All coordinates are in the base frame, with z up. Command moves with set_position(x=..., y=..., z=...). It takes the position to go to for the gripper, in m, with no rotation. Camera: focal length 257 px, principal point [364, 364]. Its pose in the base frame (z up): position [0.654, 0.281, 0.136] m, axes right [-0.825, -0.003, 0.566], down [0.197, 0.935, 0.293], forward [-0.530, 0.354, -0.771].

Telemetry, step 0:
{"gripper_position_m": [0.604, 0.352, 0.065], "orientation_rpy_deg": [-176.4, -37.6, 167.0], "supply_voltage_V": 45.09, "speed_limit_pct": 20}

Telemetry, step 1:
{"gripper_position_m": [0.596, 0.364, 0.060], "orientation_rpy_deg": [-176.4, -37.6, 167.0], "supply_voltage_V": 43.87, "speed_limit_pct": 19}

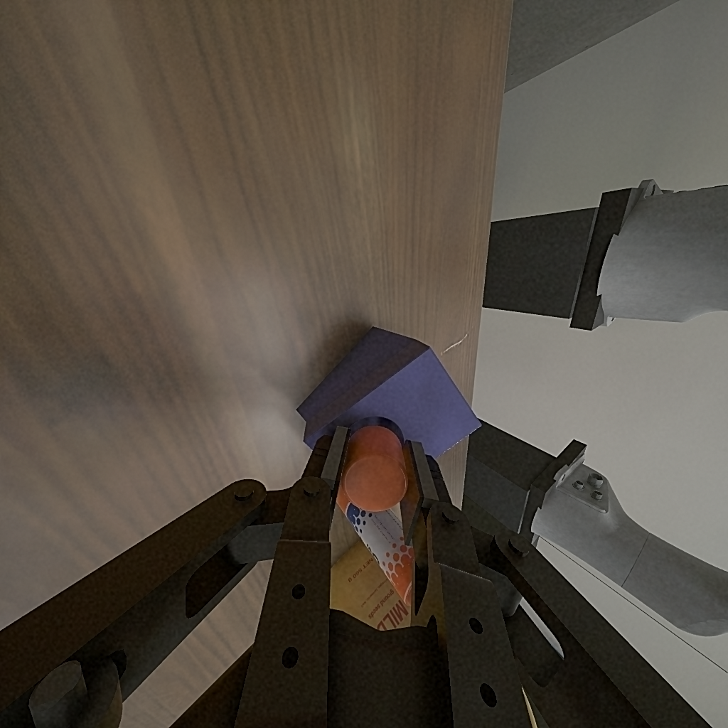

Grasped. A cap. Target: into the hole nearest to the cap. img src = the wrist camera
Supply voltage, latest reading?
43.87 V

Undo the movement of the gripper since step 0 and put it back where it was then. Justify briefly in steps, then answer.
Now at [0.596, 0.364, 0.060]
Move by [0.008, -0.012, 0.005]
x: 0.596 + 0.008 = 0.604
y: 0.364 - 0.012 = 0.352
z: 0.060 + 0.005 = 0.065
Answer: set_position(x=0.604, y=0.352, z=0.065)
